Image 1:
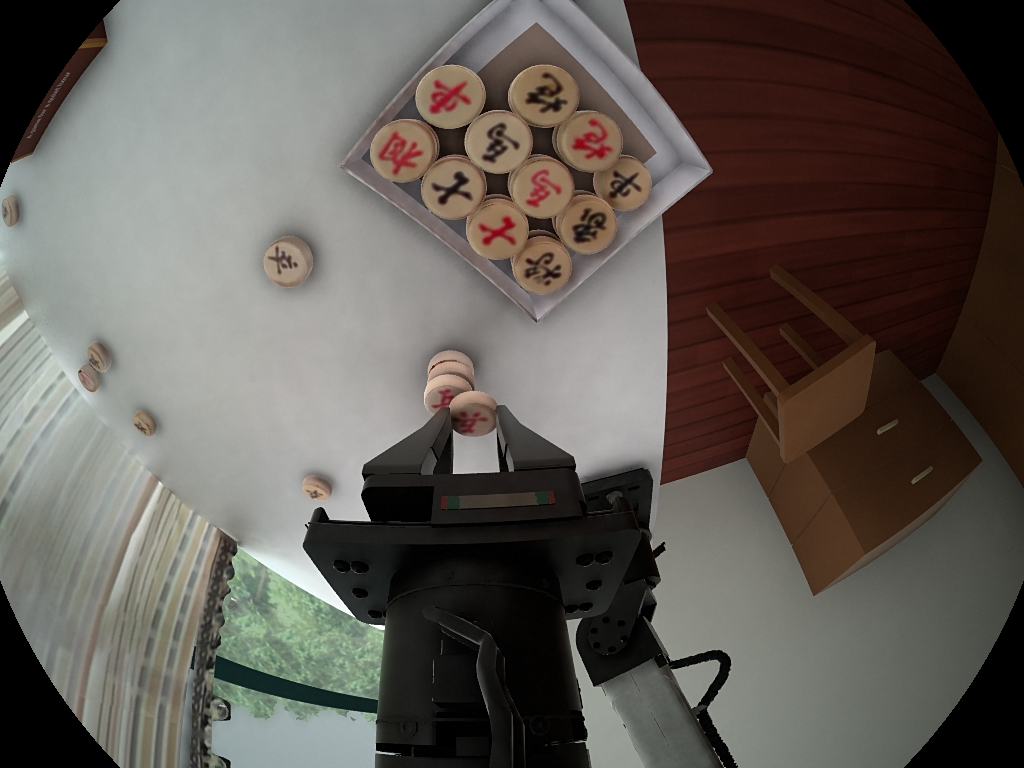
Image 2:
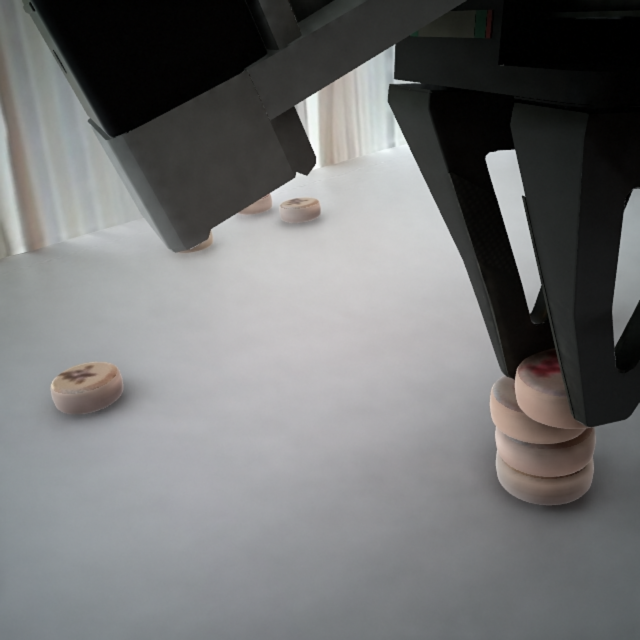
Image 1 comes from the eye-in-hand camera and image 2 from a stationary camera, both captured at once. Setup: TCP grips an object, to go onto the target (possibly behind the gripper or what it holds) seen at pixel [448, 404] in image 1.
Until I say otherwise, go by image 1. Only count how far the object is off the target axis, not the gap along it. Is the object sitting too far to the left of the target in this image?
No
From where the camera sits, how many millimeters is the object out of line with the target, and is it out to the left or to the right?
13.5 mm, to the right
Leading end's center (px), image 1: x=473, y=407
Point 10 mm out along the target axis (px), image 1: x=447, y=417
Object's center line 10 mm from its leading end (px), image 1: x=473, y=421
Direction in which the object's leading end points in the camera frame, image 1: [-0.08, -0.66, 0.75]
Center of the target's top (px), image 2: x=539, y=388
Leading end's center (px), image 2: x=569, y=403
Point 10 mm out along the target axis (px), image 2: x=540, y=356
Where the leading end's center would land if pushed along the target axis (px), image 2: x=569, y=412
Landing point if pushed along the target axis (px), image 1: x=473, y=404
